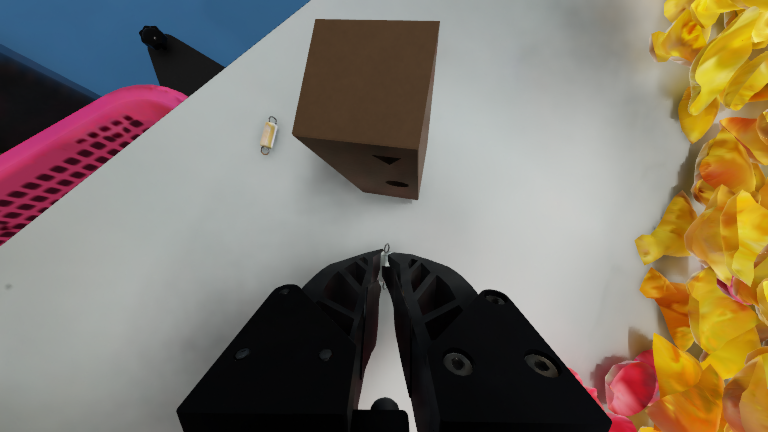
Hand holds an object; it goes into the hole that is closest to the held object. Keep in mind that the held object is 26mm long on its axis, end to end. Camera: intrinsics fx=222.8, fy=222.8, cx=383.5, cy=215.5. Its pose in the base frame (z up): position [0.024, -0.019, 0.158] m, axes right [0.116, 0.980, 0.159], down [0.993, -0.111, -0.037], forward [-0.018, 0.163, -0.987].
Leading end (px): (387, 242)
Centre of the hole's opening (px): (397, 184)
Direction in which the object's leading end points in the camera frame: [0.04, -0.99, -0.16]
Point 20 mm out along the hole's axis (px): (390, 223)
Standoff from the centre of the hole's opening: 30.2 mm
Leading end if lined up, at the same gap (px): (386, 243)
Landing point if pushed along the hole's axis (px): (396, 187)

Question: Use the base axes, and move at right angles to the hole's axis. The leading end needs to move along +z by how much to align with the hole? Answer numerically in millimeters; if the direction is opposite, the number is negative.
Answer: 7.3

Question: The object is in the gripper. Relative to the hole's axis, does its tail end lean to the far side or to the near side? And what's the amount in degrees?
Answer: 13 degrees to the far side

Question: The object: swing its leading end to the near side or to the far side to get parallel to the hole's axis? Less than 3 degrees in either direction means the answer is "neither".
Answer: Far side

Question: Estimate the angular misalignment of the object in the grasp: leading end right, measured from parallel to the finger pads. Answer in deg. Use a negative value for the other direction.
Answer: 1

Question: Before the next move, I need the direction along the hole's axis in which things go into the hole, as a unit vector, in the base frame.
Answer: [-0.96, 0.29, 0.00]

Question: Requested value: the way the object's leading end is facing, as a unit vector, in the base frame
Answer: [-0.97, 0.12, 0.20]

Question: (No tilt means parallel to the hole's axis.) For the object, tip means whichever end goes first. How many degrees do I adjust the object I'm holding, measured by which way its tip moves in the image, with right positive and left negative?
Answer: 7°

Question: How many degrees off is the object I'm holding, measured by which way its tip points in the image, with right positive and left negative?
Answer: -7°

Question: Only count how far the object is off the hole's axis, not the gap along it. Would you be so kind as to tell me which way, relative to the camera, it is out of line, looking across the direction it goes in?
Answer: Away from the camera
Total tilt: 15 degrees
